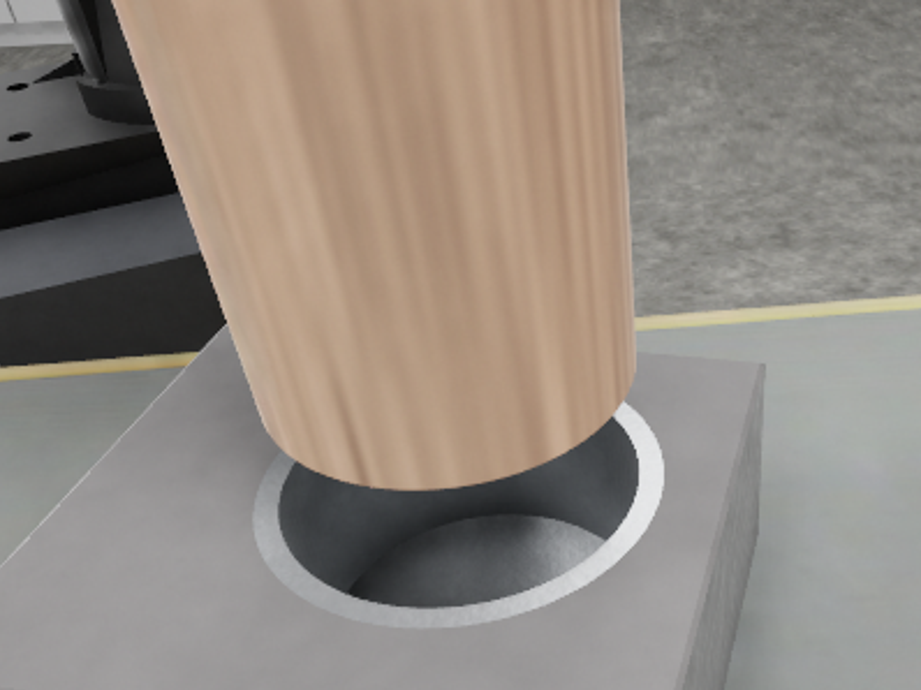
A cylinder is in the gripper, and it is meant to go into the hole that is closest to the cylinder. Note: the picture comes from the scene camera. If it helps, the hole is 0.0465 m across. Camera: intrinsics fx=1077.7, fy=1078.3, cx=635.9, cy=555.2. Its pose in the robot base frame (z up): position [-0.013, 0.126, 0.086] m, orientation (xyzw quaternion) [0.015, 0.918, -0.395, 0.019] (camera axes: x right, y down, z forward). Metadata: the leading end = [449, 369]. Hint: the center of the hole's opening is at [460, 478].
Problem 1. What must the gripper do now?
Move the cylinder 1.4 mm left and 2.2 mm to the far side. Then guide it straight in.
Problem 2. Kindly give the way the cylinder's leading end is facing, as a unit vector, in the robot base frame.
[0.00, -0.02, -1.00]
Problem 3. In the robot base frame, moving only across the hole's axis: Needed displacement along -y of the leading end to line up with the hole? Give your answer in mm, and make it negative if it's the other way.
1.8
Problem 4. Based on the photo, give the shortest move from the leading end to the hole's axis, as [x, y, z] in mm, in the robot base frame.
[1.8, -1.8, 0.0]
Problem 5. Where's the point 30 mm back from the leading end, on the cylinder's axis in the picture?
[399, 112]
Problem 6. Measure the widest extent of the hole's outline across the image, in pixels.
364 px
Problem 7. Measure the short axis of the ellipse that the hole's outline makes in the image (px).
224 px
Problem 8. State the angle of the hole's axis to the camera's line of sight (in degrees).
52 deg
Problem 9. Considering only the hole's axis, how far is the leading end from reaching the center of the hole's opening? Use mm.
17.9 mm
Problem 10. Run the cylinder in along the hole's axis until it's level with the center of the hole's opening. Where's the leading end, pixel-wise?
[473, 487]
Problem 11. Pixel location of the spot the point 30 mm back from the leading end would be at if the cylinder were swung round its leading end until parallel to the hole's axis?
[399, 110]
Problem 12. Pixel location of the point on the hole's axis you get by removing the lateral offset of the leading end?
[436, 361]
